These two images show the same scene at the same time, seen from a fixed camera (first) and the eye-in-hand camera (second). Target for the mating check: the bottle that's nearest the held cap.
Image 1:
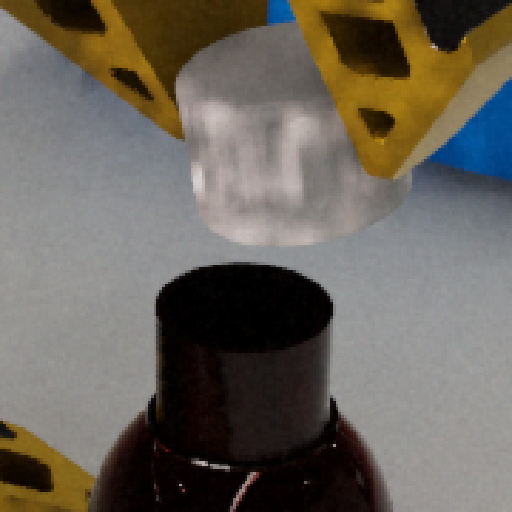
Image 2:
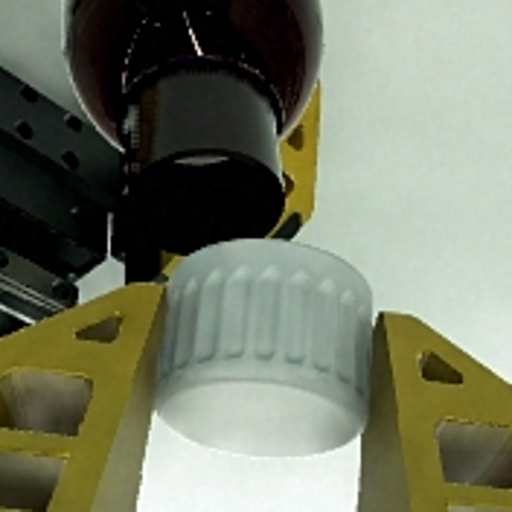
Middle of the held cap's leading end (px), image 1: (305, 194)
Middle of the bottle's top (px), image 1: (244, 306)
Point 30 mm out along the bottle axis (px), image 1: (247, 116)
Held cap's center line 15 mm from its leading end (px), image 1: (288, 94)
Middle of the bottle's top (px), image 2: (205, 206)
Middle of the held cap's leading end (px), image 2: (270, 296)
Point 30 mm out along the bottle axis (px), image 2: (215, 365)
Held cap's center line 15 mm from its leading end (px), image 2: (261, 389)
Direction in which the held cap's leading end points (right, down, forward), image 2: [0.09, -0.86, 0.50]
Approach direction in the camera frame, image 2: [-0.07, -0.81, 0.58]
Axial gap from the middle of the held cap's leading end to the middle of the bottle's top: 20.0 mm
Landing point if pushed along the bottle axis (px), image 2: (258, 194)
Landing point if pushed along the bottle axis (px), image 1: (301, 318)
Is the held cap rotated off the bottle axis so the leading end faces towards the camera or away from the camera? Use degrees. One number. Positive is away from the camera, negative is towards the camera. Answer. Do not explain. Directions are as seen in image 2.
-5
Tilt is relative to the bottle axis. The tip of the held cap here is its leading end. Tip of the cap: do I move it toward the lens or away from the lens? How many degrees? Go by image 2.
Away from the lens, 5°
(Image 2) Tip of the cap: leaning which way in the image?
Right
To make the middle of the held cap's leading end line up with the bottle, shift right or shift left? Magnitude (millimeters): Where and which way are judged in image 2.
8.6 mm left
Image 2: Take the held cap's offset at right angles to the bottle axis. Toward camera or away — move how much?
1.6 mm away from the camera.
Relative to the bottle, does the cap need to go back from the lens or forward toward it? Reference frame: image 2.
Back from the lens, 1.6 mm.
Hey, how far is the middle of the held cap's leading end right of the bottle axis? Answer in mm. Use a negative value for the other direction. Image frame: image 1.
8.2
